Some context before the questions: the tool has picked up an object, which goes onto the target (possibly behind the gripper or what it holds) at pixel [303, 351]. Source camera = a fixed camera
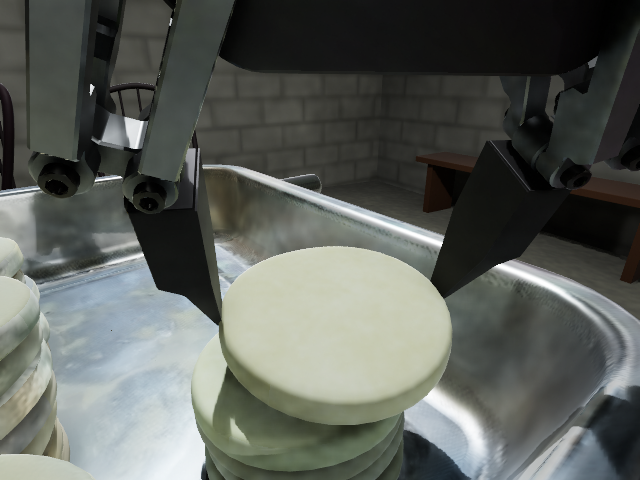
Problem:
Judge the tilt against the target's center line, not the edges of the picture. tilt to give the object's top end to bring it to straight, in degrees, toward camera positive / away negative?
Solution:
-10°
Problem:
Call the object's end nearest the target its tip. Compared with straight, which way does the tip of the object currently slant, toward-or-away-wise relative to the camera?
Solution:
Away from the camera
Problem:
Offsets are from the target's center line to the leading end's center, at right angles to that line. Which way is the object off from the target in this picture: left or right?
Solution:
right
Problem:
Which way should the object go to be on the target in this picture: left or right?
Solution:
left
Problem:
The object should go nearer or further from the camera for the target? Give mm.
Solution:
Nearer, 2 mm.
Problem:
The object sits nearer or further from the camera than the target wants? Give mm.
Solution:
Further, 2 mm.
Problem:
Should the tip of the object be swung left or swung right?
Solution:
It should be swung right.
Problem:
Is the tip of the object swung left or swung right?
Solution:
It's swung left.
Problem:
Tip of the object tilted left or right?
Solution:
Left
